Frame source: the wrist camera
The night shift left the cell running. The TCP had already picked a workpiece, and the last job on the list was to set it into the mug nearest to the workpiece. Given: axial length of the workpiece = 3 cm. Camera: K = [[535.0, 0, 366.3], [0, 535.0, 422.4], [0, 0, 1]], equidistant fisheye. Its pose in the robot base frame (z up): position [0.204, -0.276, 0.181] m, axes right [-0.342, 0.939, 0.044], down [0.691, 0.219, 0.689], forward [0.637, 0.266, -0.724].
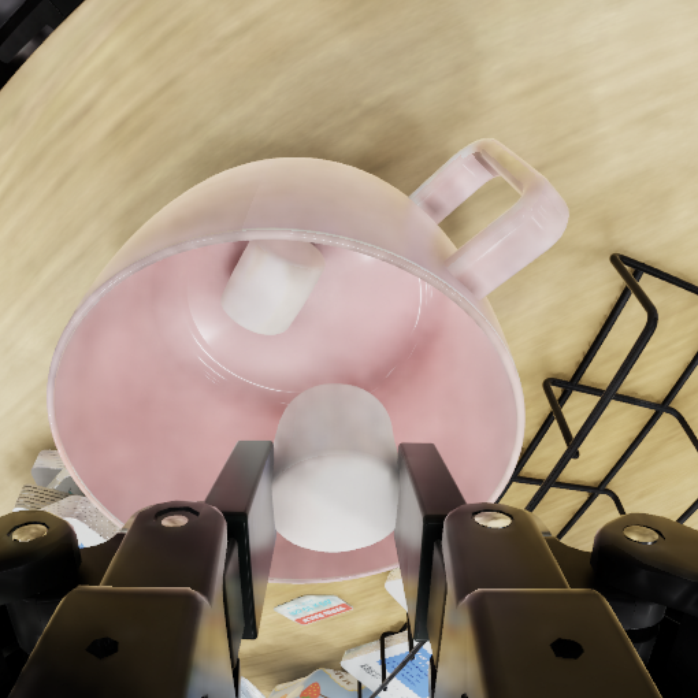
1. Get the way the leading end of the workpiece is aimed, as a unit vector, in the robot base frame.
[0.20, 0.05, -0.98]

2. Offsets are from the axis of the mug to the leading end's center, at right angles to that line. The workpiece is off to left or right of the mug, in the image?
Right

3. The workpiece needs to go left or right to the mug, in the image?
Left

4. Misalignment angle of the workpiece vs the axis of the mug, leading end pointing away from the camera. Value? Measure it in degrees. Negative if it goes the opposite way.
12

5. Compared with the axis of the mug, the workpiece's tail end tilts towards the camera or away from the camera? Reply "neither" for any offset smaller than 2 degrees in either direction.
Towards

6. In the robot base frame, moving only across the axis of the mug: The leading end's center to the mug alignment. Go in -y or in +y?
-y

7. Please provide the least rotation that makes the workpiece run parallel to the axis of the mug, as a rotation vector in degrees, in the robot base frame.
[-3, 11, 0]

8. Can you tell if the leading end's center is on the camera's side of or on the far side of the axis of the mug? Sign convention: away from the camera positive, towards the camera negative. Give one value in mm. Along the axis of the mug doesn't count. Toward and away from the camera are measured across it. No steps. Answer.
-12.2

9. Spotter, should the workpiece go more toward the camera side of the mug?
No

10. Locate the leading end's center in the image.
[333, 429]

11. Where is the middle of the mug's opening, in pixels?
[281, 452]

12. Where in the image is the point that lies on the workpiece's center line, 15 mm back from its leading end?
[334, 465]

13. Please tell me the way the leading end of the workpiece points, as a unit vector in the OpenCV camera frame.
[-0.06, -0.53, 0.85]

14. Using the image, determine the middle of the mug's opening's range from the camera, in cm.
14.0 cm

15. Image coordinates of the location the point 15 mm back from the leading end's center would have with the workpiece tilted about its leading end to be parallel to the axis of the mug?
[333, 476]

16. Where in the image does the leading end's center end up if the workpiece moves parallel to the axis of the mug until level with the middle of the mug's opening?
[333, 420]
